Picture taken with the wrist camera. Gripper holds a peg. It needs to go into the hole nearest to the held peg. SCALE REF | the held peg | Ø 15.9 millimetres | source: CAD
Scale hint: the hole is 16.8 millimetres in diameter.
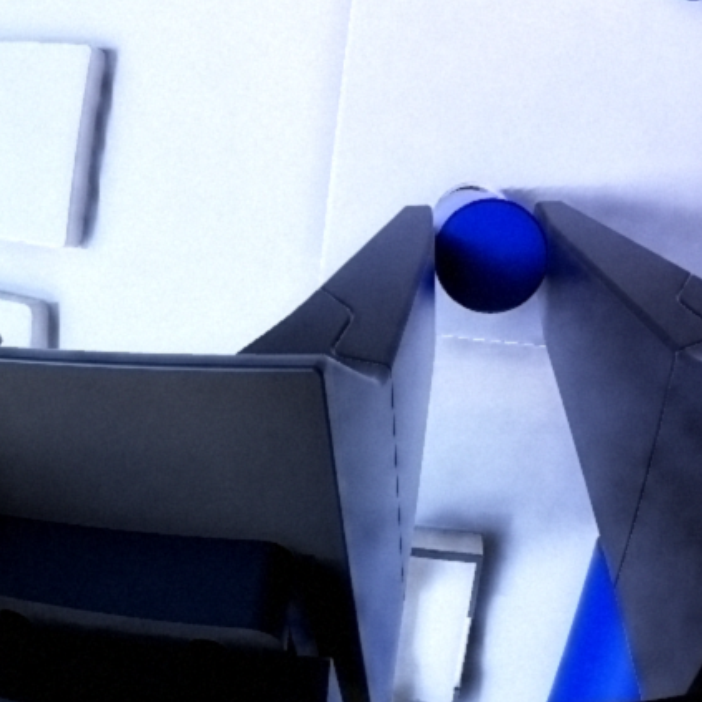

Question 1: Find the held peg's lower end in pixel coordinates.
[466, 228]

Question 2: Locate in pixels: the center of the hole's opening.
[473, 222]

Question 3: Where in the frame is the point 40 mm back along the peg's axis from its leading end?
[485, 249]

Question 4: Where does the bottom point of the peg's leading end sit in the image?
[466, 267]

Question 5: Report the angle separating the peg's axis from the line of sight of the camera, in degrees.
6 deg

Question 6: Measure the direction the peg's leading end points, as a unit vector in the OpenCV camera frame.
[0.02, -0.03, 1.00]

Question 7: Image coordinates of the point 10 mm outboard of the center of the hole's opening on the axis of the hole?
[474, 221]

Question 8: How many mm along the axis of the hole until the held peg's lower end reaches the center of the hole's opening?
Unclear from nearly end-on: roughly 0 to 6 mm. A look from the side would help.

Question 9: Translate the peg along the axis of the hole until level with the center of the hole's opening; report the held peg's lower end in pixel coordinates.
[466, 228]

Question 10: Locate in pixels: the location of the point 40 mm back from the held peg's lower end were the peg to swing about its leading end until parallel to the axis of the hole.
[471, 227]

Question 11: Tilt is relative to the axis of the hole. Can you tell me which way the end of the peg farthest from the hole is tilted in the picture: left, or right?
Right

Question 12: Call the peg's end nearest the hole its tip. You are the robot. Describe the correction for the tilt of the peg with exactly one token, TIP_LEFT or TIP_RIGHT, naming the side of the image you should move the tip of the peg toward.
TIP_RIGHT

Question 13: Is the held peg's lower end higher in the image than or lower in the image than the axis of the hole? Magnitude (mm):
Lower, 1.3 mm

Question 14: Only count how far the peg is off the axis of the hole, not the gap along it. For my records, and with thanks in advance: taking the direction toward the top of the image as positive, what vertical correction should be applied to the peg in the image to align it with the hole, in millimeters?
+1.3 mm

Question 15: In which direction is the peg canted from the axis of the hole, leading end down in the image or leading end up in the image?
Up

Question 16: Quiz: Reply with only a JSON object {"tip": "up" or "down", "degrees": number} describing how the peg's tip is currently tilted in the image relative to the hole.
{"tip": "up", "degrees": 5}
